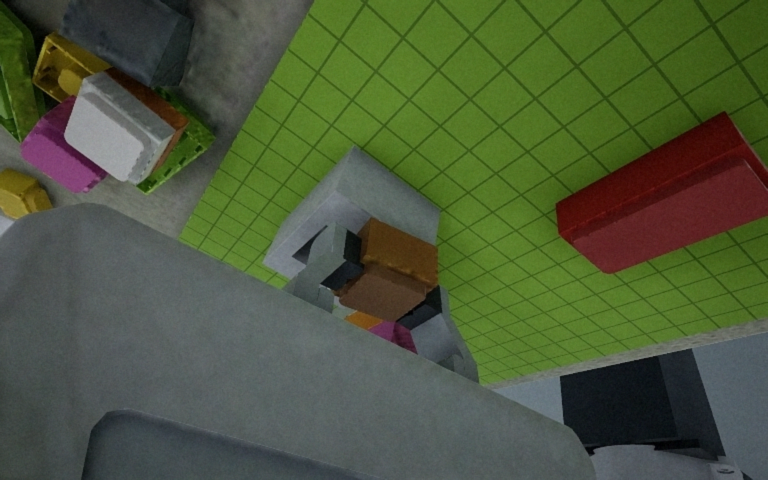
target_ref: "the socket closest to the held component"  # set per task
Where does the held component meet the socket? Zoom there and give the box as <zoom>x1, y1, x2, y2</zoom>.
<zoom>190, 50, 530, 390</zoom>
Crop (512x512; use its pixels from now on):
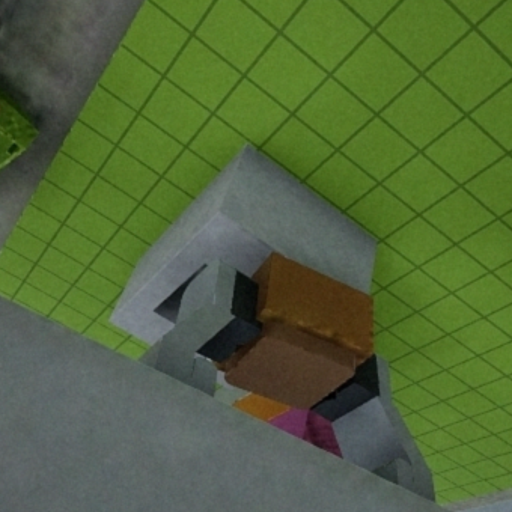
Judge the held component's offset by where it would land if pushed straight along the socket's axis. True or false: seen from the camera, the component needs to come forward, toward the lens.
False
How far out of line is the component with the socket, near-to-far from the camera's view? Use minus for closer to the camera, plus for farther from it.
-21.3 mm
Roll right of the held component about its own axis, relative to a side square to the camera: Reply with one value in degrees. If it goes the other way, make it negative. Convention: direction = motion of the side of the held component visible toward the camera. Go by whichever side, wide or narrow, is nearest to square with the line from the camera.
26.9
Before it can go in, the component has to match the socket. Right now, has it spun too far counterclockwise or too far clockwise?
counterclockwise
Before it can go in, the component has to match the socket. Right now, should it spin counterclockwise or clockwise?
clockwise
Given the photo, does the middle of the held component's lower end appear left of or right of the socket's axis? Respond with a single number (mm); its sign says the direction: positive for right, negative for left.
19.5
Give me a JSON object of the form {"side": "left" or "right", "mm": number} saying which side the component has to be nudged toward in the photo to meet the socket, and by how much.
{"side": "left", "mm": 19.5}
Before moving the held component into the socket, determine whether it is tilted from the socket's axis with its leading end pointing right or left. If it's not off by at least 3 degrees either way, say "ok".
Left
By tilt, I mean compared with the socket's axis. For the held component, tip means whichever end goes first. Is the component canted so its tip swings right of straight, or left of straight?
Left
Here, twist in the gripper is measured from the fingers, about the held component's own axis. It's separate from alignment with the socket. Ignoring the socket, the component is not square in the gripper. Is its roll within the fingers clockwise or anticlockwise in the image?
Anticlockwise
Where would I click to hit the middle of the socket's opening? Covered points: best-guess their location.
(222, 316)
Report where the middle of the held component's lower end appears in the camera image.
(294, 304)
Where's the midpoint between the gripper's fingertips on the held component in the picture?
(290, 319)
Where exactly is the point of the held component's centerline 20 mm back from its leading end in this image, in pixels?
(289, 364)
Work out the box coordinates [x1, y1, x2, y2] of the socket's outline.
[152, 263, 296, 360]
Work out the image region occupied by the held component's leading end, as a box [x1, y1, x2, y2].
[220, 250, 374, 349]
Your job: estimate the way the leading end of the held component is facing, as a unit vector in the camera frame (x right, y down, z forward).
[0.08, -0.76, 0.65]
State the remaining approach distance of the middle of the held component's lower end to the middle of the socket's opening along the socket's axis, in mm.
3.9 mm
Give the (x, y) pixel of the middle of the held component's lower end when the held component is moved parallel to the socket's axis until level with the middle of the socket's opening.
(297, 294)
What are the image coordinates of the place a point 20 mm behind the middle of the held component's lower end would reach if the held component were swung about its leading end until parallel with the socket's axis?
(279, 362)
